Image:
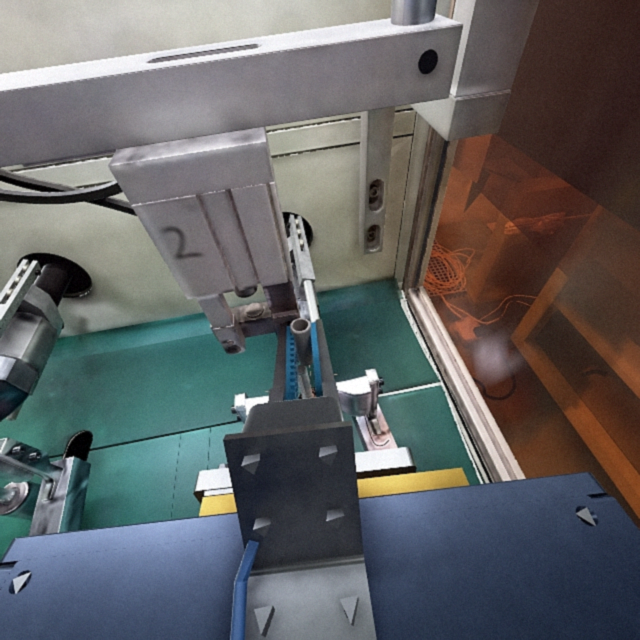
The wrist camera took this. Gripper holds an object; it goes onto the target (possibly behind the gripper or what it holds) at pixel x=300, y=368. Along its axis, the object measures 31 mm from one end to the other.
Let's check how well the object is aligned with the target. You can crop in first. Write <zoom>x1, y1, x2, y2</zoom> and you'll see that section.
<zoom>260, 310, 360, 410</zoom>
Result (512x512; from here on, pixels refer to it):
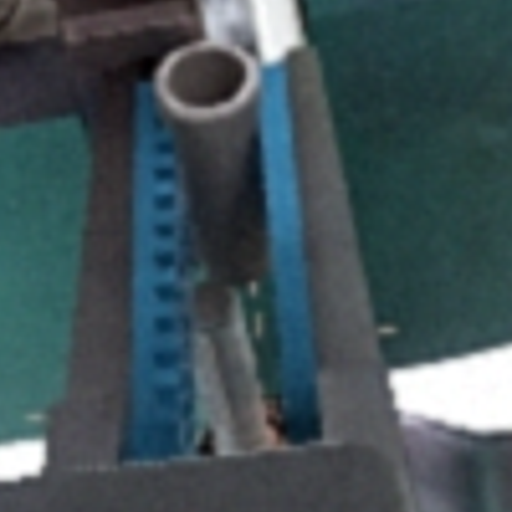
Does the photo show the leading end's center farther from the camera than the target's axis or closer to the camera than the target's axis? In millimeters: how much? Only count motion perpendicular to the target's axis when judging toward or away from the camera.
1 mm farther
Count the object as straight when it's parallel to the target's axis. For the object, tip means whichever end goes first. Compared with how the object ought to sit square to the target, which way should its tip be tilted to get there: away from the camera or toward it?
Away from the camera
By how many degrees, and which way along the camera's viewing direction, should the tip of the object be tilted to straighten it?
4° away from the camera
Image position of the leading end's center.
(237, 254)
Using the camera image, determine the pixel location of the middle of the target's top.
(207, 301)
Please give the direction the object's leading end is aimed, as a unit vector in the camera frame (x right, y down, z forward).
[0.07, 0.68, 0.73]
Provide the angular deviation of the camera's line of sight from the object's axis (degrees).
37
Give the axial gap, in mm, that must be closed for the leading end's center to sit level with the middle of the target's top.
7 mm
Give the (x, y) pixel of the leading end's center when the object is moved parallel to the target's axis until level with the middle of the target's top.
(244, 285)
